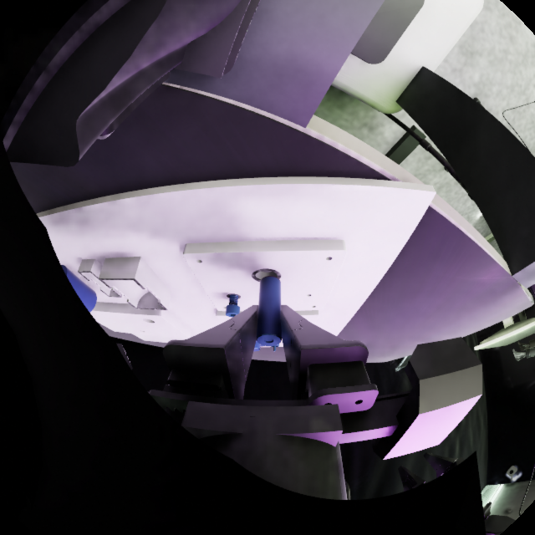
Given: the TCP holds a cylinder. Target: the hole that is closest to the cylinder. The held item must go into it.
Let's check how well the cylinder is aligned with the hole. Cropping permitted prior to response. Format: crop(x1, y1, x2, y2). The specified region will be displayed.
crop(220, 260, 350, 390)
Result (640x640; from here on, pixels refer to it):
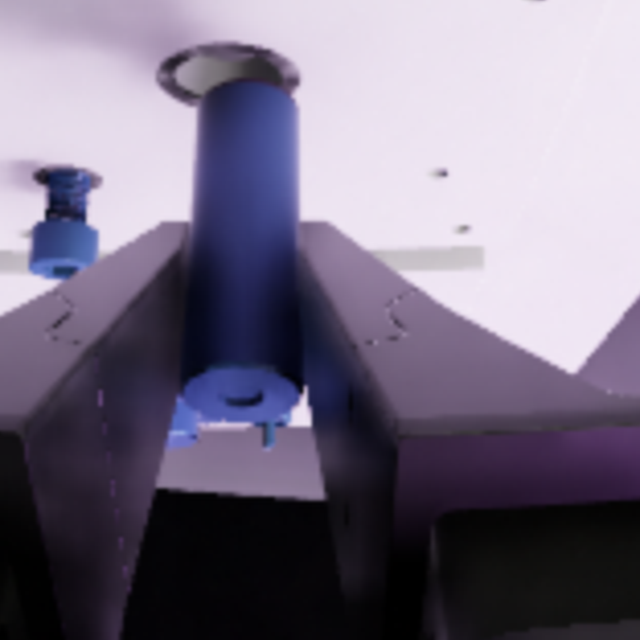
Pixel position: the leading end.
[248, 111]
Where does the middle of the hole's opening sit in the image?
[228, 78]
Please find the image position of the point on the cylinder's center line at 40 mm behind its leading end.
[242, 336]
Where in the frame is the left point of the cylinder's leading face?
[196, 110]
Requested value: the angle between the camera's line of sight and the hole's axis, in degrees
62°
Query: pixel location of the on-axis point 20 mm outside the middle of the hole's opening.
[226, 199]
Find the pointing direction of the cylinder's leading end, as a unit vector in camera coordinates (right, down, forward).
[0.03, -0.69, 0.72]
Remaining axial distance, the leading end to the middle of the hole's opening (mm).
6 mm
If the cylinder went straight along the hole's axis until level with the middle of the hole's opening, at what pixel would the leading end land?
[248, 78]
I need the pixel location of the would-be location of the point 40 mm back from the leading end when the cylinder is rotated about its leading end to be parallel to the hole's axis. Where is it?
[246, 369]
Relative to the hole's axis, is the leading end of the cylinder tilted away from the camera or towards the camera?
away
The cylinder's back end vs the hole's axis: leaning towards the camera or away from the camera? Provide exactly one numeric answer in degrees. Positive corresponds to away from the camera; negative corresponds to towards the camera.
-16
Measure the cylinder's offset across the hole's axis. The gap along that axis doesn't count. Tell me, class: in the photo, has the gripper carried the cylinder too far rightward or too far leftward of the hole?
It has carried it too far rightward.
